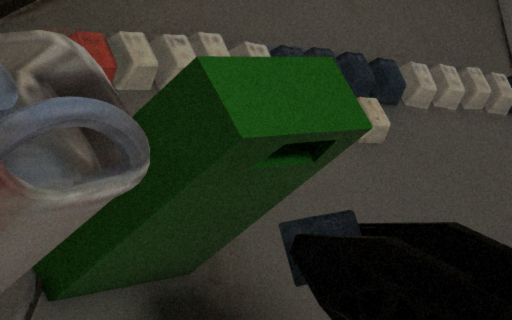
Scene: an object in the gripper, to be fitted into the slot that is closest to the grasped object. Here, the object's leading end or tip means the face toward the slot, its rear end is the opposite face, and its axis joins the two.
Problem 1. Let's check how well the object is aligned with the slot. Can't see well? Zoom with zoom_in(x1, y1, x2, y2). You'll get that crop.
zoom_in(210, 90, 380, 260)
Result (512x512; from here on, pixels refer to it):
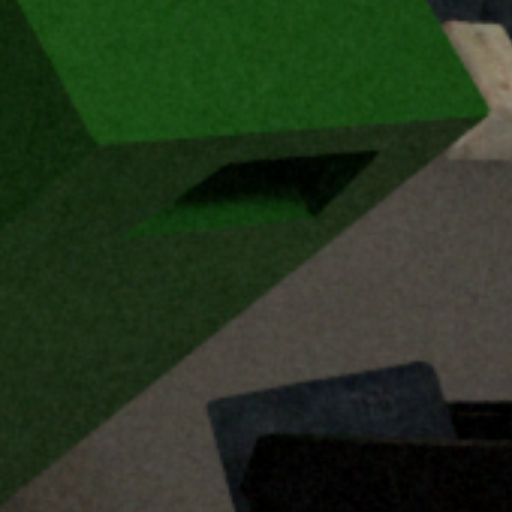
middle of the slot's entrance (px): [263, 192]
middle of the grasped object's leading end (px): [328, 374]
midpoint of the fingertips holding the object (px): [344, 442]
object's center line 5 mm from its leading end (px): [342, 426]
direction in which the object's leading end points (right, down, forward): [-0.25, -0.96, 0.10]
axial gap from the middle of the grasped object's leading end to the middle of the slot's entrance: 15.0 mm
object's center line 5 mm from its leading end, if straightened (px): [354, 420]
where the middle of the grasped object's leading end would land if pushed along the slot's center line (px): [253, 240]
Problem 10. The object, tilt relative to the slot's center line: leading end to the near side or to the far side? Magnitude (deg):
near side, 10.3°
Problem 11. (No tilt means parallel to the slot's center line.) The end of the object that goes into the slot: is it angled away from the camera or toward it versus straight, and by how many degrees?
Toward the camera, 10.3°
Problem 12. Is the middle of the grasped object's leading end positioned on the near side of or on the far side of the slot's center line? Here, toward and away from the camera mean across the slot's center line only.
far side
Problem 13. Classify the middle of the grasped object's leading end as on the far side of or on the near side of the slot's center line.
far side
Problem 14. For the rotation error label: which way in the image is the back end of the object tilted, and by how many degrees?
Left, 14.8°
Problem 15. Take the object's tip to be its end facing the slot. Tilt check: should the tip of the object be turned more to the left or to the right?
left
